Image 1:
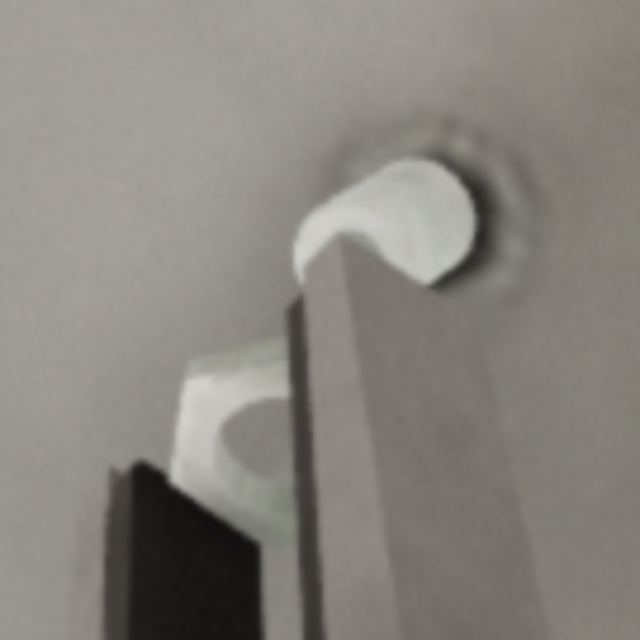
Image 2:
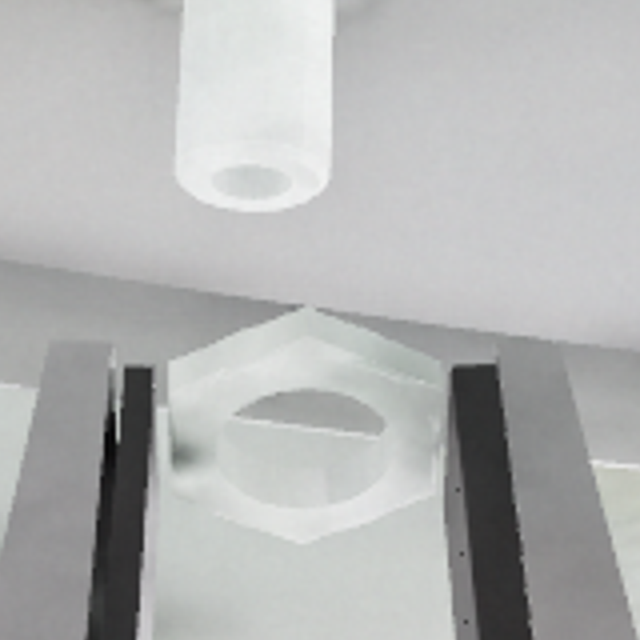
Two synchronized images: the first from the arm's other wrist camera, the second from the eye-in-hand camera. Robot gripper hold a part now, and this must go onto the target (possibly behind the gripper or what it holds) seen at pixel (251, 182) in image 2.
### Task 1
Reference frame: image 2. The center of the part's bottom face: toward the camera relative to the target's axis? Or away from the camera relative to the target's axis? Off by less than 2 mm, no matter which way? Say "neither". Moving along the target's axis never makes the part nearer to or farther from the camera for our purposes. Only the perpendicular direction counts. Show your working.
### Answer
Image 2: leading end at (303, 409), target at (251, 182)
Image 1: leading end at (292, 428), target at (351, 262)
Let g be the gap along the axis, d the offset away from image 2's camera, and s the offset to the right in image 2
s ≈ 4.0 mm
In image 2 it looks 14.7 mm out along the axis: 0.91 g + 0.42 d - 0.01 s = 14.7
In image 1 it looks 8.1 mm across the axis (down is positive): -0.99 d + 0.16 s = 8.1
Solving: g = 19.7 mm, d = -7.5 mm
=> Toward
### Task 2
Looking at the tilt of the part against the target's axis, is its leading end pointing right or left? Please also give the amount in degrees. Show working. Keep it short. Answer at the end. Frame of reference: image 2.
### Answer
Leading end at (303, 409)
10 mm back along its center line: (307, 525)
If it were straight, that would be at (299, 556)
The difference has a component of 6.2 px right
At about 16.06 px/mm, that's 6.2 / 16.06 = 0.4 mm
Its back end leans asin(0.4 / 10) = 2° that way, so its leading end points left
=> Left, 2°
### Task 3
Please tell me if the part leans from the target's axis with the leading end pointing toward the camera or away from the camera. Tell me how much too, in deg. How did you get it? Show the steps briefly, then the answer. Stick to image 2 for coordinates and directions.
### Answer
If it were straight, the part would be seen about 70° from end-on
It's seen about 46° from end-on
Its back end leans 70 - 46 = 24° toward the camera, so its leading end points away from the camera
=> Away, 24°
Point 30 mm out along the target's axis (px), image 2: (235, 590)
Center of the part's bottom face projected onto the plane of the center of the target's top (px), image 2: (310, 138)
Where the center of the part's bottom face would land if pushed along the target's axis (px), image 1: (380, 357)
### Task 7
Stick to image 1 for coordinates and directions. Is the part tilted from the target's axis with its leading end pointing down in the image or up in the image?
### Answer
Up
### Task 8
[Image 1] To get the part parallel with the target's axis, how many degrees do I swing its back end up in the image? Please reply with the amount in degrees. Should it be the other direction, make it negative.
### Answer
18
